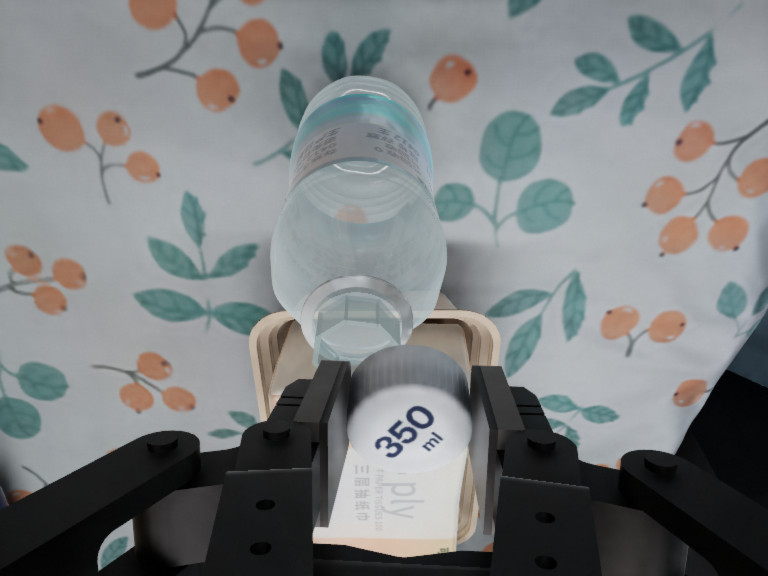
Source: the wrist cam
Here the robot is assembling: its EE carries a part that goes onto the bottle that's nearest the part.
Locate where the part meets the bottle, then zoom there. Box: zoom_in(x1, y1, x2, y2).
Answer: zoom_in(190, 190, 520, 520)
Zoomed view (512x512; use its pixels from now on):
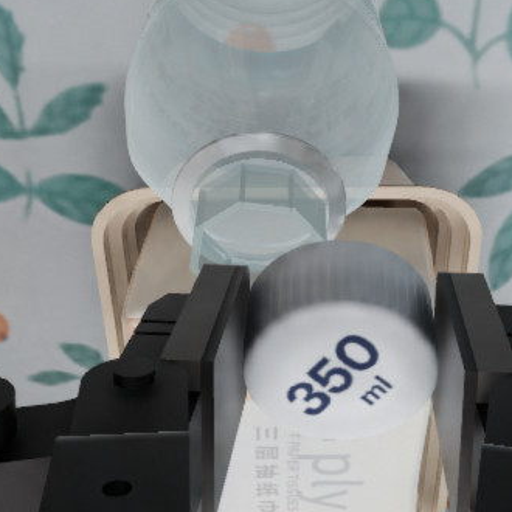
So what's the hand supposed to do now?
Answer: Move the part 13.3 mm left and 1.2 mm away from the camera. Then guide it straight on.
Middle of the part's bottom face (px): (338, 310)
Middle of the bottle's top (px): (257, 256)
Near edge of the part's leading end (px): (339, 238)
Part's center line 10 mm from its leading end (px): (340, 356)
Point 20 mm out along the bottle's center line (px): (255, 339)
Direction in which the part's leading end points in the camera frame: [0.00, -0.56, 0.83]
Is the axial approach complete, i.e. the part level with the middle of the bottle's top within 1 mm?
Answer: No
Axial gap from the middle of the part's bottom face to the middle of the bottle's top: 15.0 mm
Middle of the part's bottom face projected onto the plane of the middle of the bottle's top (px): (334, 250)
